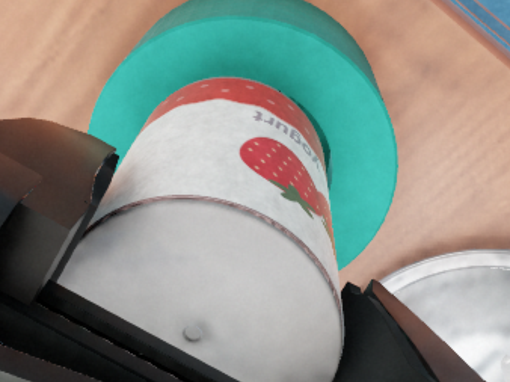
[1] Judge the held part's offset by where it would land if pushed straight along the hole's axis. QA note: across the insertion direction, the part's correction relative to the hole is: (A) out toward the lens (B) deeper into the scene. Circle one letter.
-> B
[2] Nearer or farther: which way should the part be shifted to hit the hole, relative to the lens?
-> Farther
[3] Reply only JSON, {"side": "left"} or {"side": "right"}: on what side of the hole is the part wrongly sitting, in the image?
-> {"side": "left"}
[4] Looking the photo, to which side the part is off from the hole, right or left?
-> Left
